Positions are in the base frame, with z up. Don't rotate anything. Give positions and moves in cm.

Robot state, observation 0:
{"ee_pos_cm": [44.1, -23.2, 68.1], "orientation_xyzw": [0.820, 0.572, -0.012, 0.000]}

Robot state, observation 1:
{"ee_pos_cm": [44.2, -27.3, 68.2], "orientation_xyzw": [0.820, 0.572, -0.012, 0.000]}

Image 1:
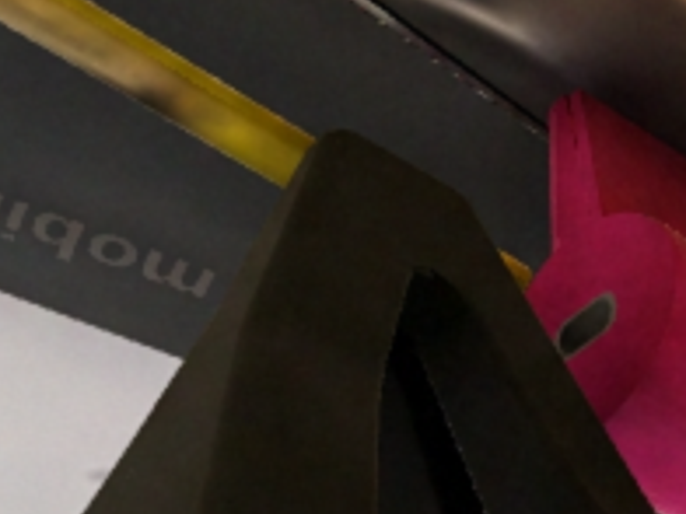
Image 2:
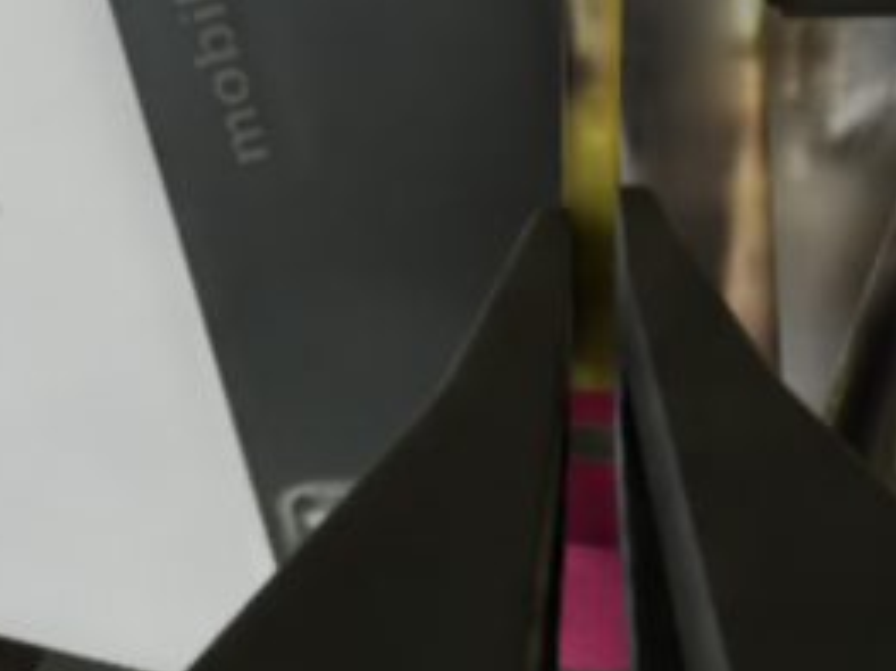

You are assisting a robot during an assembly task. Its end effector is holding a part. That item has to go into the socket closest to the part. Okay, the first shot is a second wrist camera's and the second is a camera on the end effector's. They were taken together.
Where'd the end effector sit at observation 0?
[44.1, -23.2, 68.1]
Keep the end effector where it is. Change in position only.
[0.0, 0.0, 0.0]
